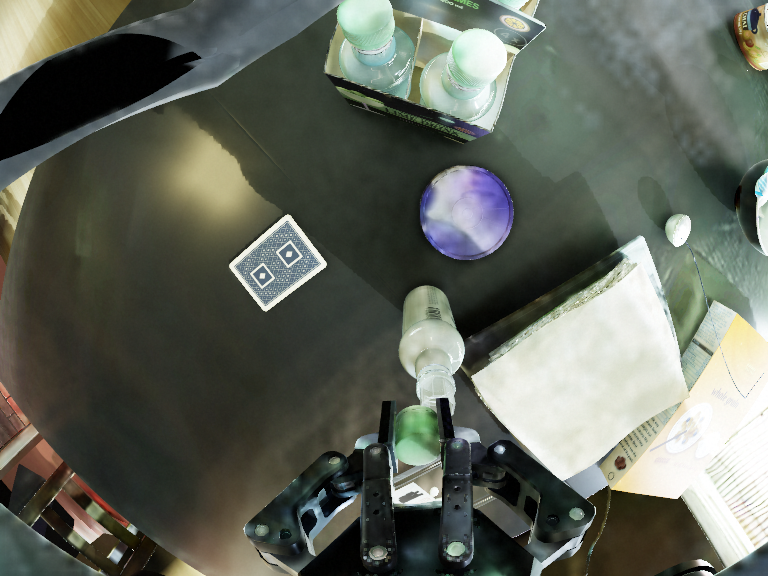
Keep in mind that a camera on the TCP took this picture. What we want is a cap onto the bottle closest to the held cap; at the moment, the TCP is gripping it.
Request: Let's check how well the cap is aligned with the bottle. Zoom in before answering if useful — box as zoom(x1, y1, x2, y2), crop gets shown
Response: zoom(350, 370, 490, 510)
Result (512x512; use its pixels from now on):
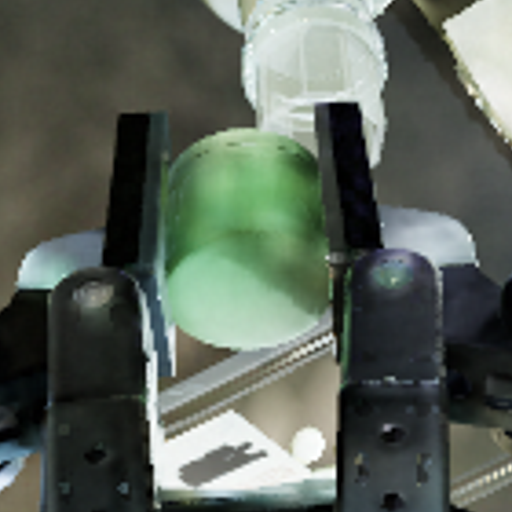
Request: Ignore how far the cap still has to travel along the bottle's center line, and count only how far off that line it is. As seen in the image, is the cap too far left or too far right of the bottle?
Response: Too far left
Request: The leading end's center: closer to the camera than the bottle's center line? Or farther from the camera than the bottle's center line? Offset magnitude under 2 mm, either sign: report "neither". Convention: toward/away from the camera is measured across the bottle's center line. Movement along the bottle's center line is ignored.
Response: farther
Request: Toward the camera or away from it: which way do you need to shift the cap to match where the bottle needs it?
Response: Toward
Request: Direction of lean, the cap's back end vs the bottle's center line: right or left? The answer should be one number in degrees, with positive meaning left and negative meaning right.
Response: 0
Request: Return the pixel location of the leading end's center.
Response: (245,191)
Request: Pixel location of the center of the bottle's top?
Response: (321,141)
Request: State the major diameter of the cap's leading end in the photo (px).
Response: 162
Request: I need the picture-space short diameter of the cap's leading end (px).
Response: 120
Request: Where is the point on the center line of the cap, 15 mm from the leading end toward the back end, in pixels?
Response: (247,256)
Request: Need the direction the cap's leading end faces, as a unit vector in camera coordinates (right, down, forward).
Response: [0.06, -0.33, 0.94]
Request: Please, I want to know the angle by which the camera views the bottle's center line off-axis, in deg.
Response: 39
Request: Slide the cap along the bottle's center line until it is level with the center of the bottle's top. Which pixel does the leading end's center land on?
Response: (245,161)
